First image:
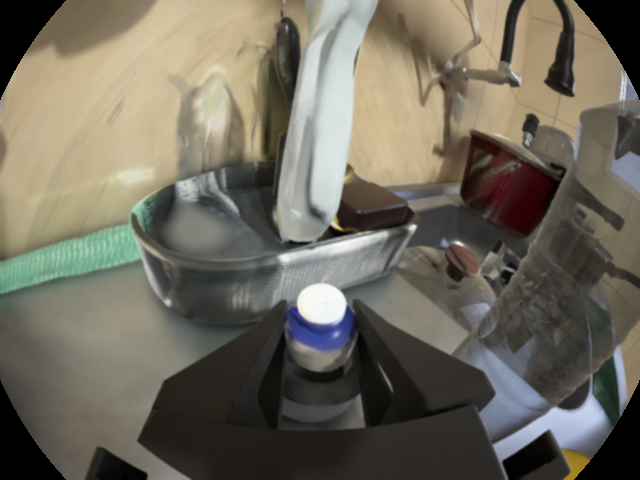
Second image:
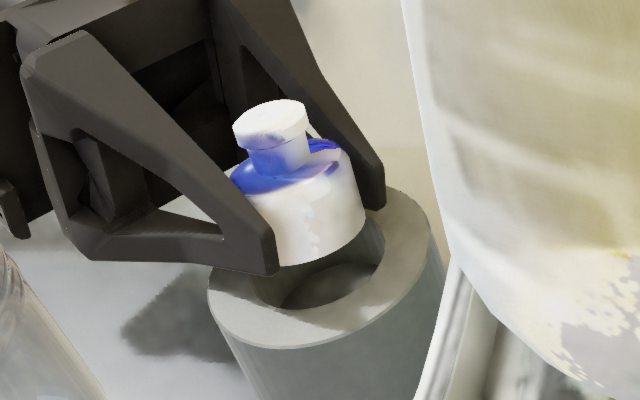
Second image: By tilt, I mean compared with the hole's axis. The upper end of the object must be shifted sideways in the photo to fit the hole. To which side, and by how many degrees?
Left, 5°
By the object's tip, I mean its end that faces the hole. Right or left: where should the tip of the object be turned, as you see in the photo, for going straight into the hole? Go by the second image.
right
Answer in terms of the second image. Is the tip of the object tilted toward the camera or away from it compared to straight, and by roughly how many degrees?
Toward the camera, 10°
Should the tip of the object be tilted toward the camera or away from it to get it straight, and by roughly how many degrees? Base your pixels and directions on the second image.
Away from the camera, 10°
